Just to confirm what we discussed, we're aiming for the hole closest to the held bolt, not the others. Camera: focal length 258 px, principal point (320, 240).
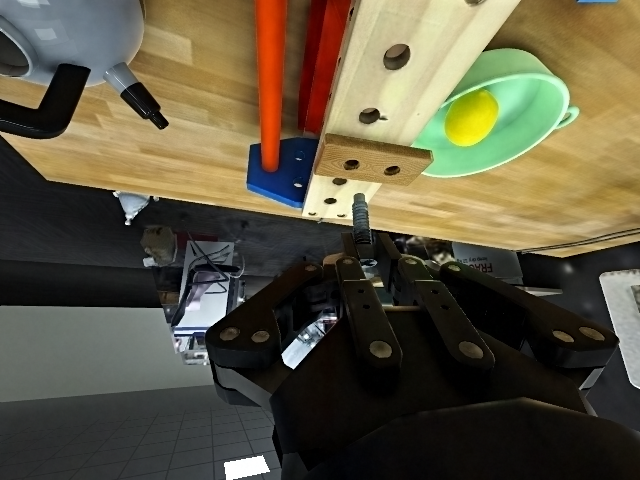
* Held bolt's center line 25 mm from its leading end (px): (361, 226)
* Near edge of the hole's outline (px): (351, 160)

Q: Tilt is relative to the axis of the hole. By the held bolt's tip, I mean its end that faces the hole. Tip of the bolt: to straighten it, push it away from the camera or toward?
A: Toward

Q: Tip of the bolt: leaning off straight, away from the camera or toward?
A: Away
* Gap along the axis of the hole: 33.1 mm
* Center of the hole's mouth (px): (351, 165)

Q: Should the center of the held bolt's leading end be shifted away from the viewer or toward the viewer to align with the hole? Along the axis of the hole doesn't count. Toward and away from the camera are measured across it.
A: Away

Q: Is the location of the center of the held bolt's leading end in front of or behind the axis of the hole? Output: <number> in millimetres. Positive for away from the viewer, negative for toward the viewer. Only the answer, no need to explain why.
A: -8.5
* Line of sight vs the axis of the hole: 54.5 degrees
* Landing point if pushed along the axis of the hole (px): (356, 158)

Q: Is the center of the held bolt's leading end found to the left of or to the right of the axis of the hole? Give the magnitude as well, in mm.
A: 4.0 mm right
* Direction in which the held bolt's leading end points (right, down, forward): [0.00, -0.91, 0.42]
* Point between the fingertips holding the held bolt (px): (363, 246)
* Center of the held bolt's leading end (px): (359, 195)
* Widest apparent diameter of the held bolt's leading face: 12 px
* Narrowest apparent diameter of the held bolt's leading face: 6 px
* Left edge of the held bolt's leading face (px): (353, 196)
